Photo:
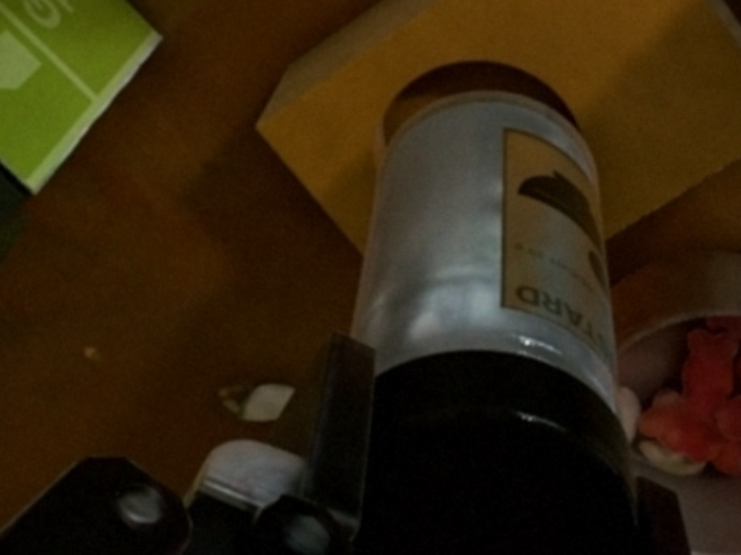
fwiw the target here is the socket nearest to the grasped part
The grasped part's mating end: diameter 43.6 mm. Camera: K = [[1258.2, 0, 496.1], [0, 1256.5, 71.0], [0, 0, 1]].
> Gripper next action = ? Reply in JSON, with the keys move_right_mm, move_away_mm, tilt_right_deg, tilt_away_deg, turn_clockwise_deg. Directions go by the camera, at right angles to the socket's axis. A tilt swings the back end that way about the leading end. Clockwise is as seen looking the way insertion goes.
{"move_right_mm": -2.4, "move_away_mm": 2.5, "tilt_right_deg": -2, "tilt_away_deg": -7, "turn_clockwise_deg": 0}

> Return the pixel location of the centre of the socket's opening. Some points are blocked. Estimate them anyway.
(478,158)

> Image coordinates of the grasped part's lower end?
(488,181)

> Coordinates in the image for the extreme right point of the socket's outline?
(583,171)

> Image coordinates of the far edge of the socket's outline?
(468,251)

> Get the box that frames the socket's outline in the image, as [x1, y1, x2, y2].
[374, 60, 584, 251]

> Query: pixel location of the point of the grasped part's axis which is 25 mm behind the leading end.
(485,255)

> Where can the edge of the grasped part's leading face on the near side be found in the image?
(499,87)

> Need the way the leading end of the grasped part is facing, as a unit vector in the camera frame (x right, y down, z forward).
[0.01, -0.46, 0.89]

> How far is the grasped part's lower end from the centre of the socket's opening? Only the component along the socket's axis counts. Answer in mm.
16 mm

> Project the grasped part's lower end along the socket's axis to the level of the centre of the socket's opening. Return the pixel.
(491,149)

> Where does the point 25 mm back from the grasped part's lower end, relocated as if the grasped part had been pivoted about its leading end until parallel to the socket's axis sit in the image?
(481,241)

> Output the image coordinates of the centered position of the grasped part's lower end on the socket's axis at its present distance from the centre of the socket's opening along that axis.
(474,191)
